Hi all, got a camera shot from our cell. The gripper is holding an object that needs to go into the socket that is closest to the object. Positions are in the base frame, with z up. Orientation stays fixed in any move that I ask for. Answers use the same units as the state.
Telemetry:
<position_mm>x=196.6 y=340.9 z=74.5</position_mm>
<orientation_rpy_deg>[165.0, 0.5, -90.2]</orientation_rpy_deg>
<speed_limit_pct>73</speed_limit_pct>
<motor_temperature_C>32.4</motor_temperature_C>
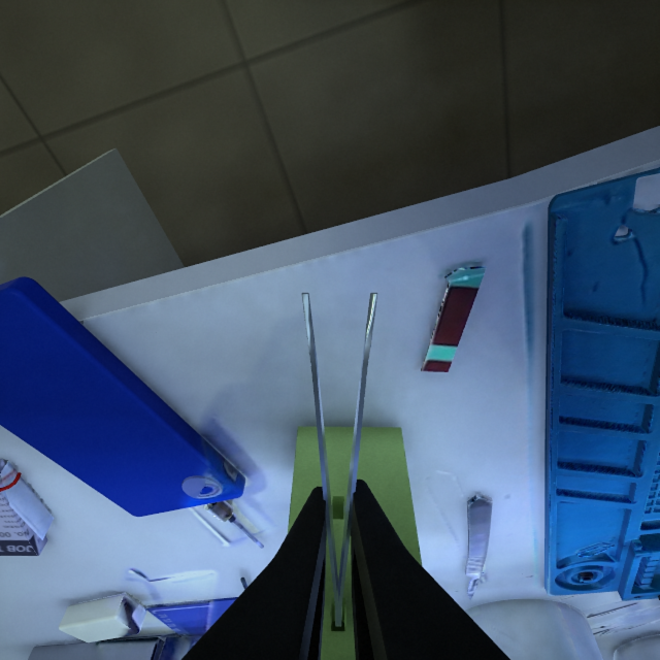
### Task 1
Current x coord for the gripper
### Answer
196.6
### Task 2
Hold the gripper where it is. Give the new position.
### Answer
x=196.6 y=340.9 z=74.5
